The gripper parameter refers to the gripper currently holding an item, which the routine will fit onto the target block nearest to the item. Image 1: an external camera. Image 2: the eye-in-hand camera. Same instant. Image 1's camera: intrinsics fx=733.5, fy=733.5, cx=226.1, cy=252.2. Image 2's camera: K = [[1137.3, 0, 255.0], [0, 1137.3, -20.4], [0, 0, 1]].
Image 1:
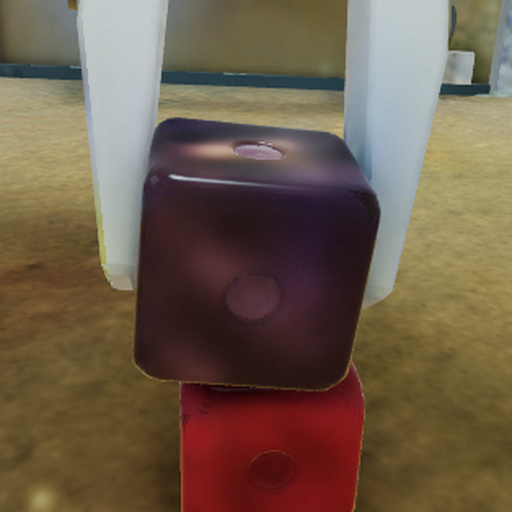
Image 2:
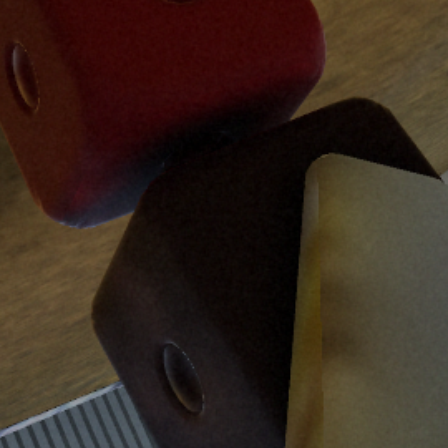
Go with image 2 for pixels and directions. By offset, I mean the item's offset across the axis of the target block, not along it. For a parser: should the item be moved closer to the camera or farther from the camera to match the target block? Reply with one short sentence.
It should be moved closer to the camera.
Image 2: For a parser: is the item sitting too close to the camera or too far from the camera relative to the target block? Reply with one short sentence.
It is too far from the camera.
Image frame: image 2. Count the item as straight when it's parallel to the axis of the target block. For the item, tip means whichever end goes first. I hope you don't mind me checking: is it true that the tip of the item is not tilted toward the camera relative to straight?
Yes
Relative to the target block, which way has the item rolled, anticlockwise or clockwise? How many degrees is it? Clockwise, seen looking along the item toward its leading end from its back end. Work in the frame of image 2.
clockwise, 1°
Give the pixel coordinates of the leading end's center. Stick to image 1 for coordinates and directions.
(234, 335)
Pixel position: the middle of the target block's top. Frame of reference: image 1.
(265, 345)
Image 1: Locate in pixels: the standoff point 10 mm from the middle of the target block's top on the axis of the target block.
(267, 299)
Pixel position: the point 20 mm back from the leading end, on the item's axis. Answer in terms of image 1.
(247, 236)
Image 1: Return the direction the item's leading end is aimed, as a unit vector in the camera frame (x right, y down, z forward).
[-0.11, 0.90, 0.43]
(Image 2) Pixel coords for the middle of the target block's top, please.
(196, 152)
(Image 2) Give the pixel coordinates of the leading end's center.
(223, 196)
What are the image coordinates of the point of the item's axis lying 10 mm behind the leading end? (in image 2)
(265, 261)
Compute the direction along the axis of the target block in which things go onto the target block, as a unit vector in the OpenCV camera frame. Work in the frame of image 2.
[-0.46, -0.79, 0.39]
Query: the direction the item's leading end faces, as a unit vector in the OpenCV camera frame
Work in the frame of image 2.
[-0.53, -0.73, 0.43]
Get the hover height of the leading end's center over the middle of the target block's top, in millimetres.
4.6 mm
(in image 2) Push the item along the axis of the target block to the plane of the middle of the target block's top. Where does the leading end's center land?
(207, 166)
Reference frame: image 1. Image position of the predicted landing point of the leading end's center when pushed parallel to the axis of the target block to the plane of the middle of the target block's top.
(234, 357)
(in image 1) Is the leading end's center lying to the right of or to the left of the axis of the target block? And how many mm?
left, 5.9 mm
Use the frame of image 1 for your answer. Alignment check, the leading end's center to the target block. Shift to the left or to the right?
right
